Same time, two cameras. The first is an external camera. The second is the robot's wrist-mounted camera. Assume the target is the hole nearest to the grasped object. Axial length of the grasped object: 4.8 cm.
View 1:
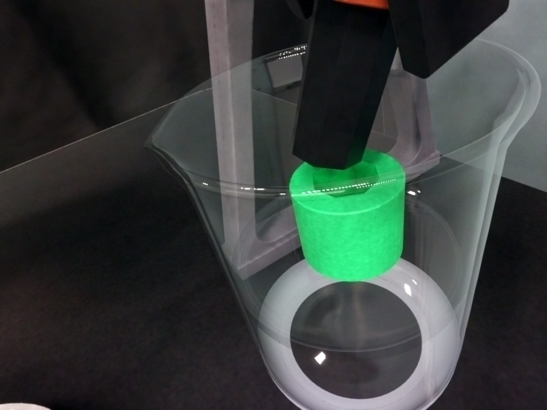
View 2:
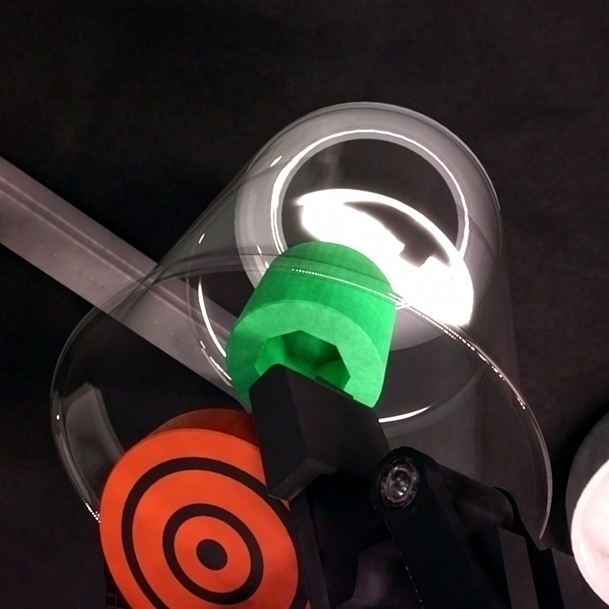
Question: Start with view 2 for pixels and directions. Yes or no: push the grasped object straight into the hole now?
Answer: No. Tilt the grasped object's tail end 11 deg right and 15 deg to the far side, pivoting on its leading end. Move the grasped object 6.4 mm left and 1.7 mm to the near side. Then guide it straight in.
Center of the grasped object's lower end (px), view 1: (325, 151)
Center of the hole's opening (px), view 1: (344, 176)
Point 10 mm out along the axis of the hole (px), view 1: (342, 149)
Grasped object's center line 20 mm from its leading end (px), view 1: (341, 83)
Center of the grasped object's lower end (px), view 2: (315, 423)
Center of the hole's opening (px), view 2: (301, 371)
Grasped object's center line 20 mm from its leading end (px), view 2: (281, 465)
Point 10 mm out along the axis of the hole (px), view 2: (291, 398)
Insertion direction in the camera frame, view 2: [0.21, -0.51, 0.84]
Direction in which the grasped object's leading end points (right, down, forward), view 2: [0.32, -0.22, 0.92]
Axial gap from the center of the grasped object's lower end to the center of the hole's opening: 12.8 mm
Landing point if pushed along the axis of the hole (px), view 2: (326, 385)
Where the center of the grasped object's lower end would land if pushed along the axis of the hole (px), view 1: (329, 186)
